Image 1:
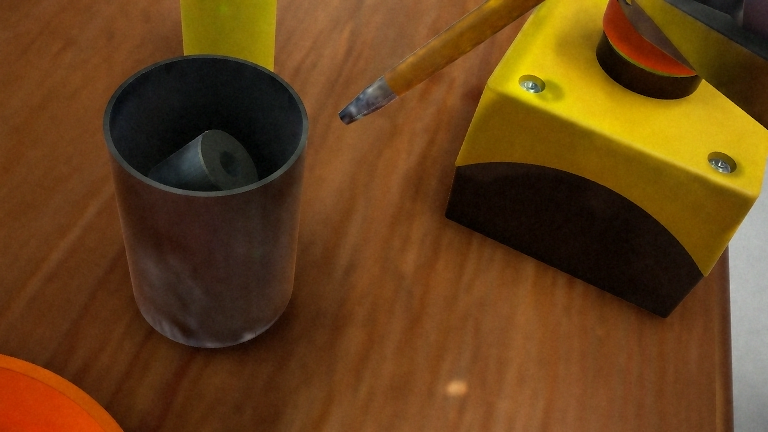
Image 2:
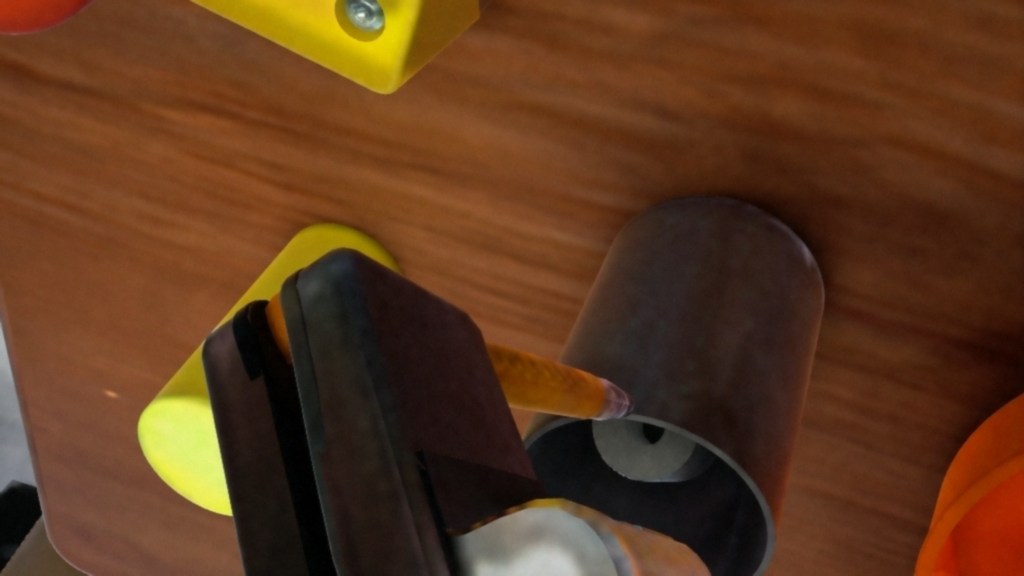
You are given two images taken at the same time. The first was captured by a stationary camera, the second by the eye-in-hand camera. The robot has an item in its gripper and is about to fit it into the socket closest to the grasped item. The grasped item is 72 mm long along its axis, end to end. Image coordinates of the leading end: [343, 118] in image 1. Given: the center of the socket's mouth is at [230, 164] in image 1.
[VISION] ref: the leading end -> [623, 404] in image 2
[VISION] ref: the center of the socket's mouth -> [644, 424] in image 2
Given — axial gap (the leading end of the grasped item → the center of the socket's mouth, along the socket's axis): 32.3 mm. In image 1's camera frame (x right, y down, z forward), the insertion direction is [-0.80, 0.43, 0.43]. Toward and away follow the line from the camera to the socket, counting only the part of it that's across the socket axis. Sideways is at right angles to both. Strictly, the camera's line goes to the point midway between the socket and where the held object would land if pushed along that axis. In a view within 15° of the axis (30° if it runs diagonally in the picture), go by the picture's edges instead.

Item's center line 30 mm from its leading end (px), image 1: [462, 37]
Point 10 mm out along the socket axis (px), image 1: [261, 144]
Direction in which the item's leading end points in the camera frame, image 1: [-0.80, 0.49, 0.35]
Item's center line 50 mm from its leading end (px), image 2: [429, 359]
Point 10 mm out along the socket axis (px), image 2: [626, 421]
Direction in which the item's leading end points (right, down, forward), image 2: [0.47, 0.18, 0.87]
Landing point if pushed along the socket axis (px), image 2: [682, 417]
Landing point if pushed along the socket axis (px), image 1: [234, 187]
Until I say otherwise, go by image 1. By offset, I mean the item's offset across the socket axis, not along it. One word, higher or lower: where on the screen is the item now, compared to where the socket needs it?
lower
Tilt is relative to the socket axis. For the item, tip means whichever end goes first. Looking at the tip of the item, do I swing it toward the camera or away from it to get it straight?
Away
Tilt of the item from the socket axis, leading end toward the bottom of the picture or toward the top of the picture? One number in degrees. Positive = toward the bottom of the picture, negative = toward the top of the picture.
2
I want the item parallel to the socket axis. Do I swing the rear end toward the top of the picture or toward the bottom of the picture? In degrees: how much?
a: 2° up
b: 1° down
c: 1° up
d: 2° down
d
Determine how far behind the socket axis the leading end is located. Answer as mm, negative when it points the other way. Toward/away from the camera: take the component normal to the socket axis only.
-4
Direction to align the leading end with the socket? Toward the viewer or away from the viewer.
Away
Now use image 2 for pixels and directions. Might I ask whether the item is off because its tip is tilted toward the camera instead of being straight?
Yes
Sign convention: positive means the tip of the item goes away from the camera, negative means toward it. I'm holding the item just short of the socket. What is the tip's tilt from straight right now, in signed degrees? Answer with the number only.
-5
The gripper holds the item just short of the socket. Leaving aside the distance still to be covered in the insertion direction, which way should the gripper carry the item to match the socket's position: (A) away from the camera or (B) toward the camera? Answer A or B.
A
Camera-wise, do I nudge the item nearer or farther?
farther
